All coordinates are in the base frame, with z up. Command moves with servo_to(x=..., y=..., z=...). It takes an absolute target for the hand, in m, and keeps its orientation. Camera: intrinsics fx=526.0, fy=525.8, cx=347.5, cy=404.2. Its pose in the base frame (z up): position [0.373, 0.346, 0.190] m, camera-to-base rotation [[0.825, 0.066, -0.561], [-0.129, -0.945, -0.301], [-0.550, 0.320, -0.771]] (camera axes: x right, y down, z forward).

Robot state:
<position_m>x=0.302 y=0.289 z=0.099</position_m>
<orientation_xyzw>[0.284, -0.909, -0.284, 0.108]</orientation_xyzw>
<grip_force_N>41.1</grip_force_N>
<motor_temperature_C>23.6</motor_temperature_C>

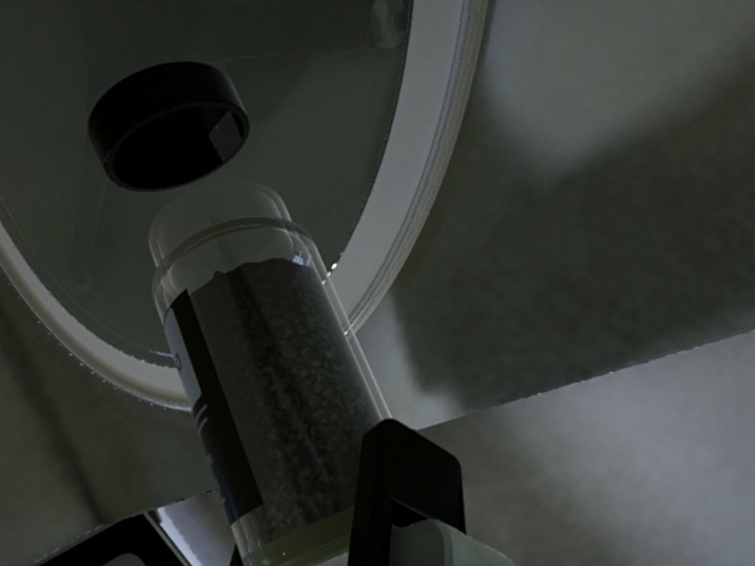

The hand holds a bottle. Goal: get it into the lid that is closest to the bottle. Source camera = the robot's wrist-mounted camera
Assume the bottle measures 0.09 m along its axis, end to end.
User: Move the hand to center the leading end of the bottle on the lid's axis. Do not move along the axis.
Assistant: servo_to(x=0.291, y=0.284, z=0.087)
